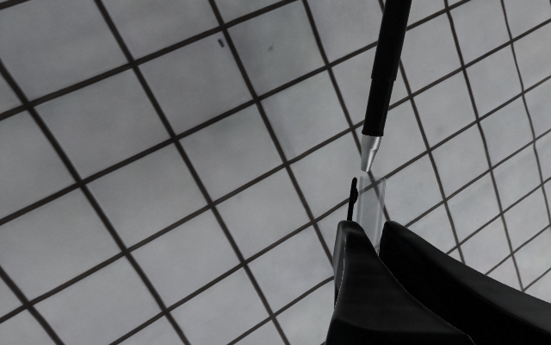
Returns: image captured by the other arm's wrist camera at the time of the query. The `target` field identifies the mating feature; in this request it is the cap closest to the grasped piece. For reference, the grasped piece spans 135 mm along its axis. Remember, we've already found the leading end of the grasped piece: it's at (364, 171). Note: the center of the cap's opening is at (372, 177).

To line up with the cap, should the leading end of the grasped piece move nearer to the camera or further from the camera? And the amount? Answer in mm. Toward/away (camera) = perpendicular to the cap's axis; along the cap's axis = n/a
Unclear from this view: probably between 17.0 mm nearer and 2.0 mm nearer. A closer look or another angle would help.
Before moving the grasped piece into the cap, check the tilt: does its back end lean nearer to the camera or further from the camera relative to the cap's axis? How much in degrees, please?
7° nearer
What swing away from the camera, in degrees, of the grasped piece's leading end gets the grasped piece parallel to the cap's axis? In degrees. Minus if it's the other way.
-7
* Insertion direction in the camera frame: [-0.05, 0.99, 0.12]
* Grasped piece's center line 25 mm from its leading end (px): (376, 110)
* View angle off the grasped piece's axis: 77°
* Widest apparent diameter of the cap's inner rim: 25 px
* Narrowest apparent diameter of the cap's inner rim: 3 px
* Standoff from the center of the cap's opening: 1.4 mm
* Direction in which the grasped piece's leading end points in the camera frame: [-0.11, 0.96, 0.27]
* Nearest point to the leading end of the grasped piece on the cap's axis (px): (373, 174)
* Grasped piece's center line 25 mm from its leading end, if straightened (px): (370, 110)
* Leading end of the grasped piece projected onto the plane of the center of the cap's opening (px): (364, 174)
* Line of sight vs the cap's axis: 84°
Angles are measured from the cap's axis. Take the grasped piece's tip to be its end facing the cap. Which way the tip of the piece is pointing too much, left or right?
It points too much to the left.
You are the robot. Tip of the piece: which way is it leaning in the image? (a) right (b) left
b
